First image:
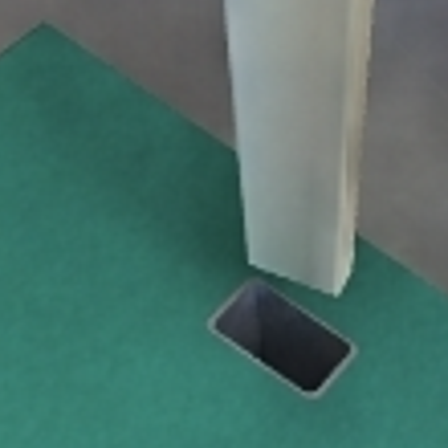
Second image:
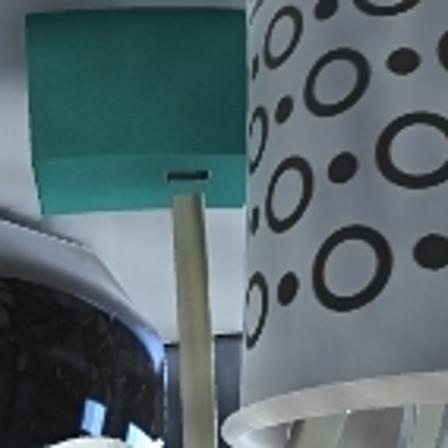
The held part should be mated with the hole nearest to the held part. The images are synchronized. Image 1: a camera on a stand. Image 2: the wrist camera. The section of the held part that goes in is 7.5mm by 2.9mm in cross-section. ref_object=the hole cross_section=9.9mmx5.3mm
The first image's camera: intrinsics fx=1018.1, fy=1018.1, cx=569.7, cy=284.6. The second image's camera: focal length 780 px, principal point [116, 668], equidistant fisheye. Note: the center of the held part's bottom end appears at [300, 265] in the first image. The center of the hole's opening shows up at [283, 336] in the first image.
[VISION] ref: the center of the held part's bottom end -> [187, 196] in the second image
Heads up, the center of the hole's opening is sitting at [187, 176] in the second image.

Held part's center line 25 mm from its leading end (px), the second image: [194, 294]

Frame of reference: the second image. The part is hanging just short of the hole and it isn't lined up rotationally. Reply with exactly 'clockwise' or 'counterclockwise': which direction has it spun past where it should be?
counterclockwise
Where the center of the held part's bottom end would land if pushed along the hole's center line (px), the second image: [184, 171]

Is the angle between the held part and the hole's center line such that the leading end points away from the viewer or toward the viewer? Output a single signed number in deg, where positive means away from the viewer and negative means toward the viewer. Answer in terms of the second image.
1

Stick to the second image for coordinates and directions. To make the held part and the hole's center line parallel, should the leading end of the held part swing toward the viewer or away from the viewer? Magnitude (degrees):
1° toward
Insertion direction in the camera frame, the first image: [-0.24, 0.45, 0.86]
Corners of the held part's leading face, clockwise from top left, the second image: [170, 195], [202, 192], [204, 197], [172, 200]
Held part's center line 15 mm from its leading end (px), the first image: [301, 146]

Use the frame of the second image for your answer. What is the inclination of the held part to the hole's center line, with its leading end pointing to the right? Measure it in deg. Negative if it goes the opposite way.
1
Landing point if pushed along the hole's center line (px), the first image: [299, 304]
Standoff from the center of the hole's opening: 6.9 mm

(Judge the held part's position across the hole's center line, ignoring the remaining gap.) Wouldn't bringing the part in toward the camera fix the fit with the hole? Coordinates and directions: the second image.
No

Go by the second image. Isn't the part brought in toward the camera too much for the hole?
Yes
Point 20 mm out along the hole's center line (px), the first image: [281, 206]
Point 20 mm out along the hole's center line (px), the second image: [194, 251]
